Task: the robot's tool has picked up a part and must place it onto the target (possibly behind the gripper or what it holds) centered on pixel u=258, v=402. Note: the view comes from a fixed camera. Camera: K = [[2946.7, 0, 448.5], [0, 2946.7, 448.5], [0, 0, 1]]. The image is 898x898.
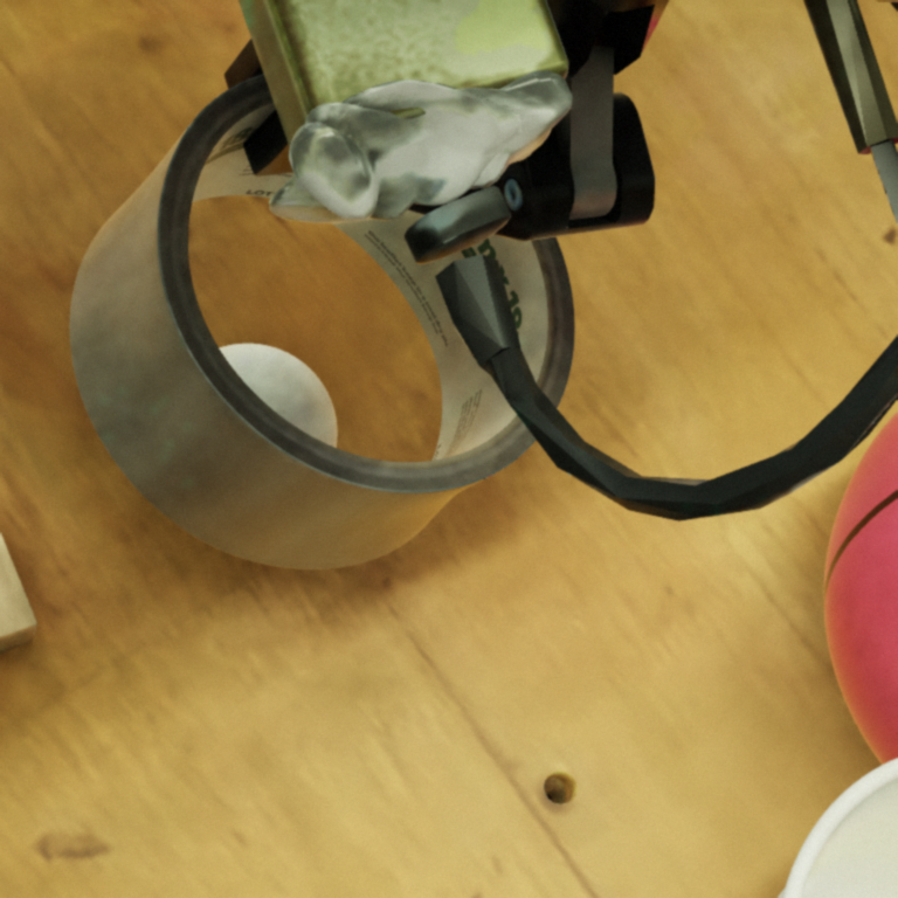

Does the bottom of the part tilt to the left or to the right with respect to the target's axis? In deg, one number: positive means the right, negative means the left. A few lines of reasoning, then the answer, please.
Bottom at [272, 368]
30 mm back along its center line: [332, 315]
If it were straight, that would be at [292, 315]
The difference has a component of 37.6 px to the right
At about 4.99 px/mm, that's 37.6 / 4.99 = 7.5 mm
Its back end leans asin(7.5 / 30) = 14° that way, so its bottom points to the left
Answer: -14

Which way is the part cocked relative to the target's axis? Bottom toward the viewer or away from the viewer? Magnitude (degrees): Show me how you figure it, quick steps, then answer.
Bottom at [272, 368]
30 mm back along its center line: [332, 315]
If it were straight, that would be at [292, 315]
The difference has a component of 16.5 px away from the viewer
At about 4.57 px/mm, that's 16.5 / 4.57 = 3.6 mm
Its back end leans asin(3.6 / 30) = 7° that way, so its bottom points toward the viewer
Answer: 7° toward

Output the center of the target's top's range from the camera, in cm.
63.9 cm

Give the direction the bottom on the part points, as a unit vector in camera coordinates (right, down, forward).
[-0.45, 0.34, 0.83]

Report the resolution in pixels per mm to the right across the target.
4.6

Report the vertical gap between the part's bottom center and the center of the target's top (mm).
20.9

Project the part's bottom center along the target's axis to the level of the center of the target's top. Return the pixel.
[260, 403]

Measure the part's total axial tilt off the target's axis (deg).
16
